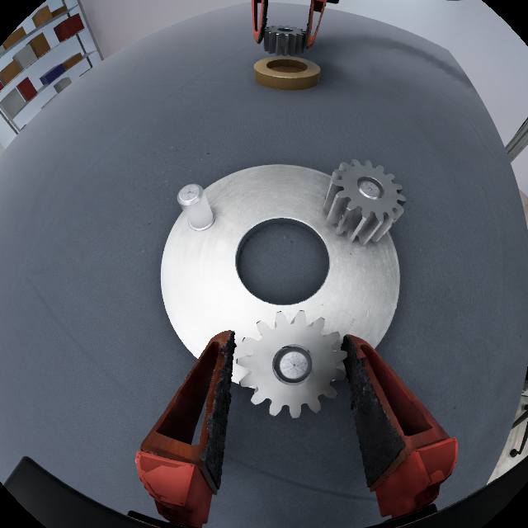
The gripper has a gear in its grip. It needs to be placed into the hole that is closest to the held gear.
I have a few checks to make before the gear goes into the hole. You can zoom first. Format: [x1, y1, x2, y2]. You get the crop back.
[220, 0, 320, 100]
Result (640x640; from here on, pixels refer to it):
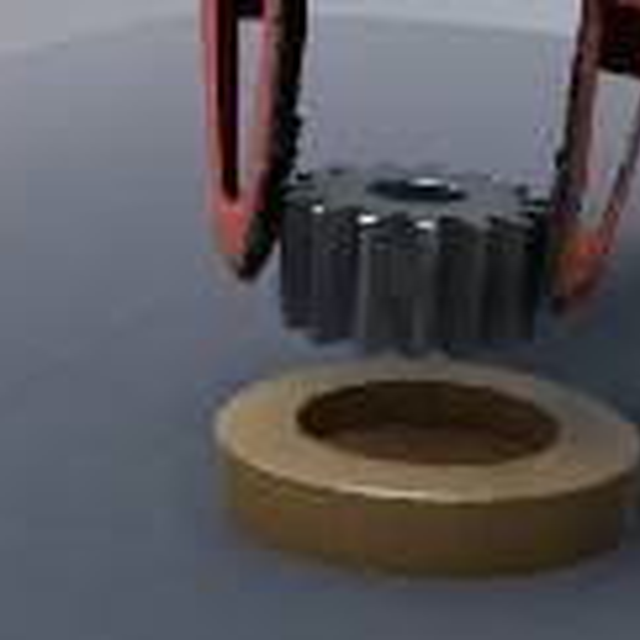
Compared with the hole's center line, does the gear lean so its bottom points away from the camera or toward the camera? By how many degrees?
away, 3.4°
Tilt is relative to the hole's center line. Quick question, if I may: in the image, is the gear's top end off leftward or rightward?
It is off 2.6° rightward.
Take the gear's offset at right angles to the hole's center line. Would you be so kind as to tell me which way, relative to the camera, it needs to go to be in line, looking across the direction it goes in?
Away from the camera
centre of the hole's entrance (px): (428, 419)
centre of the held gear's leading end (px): (407, 319)
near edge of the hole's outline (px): (428, 465)
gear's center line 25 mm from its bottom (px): (416, 192)
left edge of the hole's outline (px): (293, 415)
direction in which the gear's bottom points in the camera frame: [-0.01, 0.30, 0.95]
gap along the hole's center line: 23.9 mm
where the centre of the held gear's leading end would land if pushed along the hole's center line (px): (404, 437)
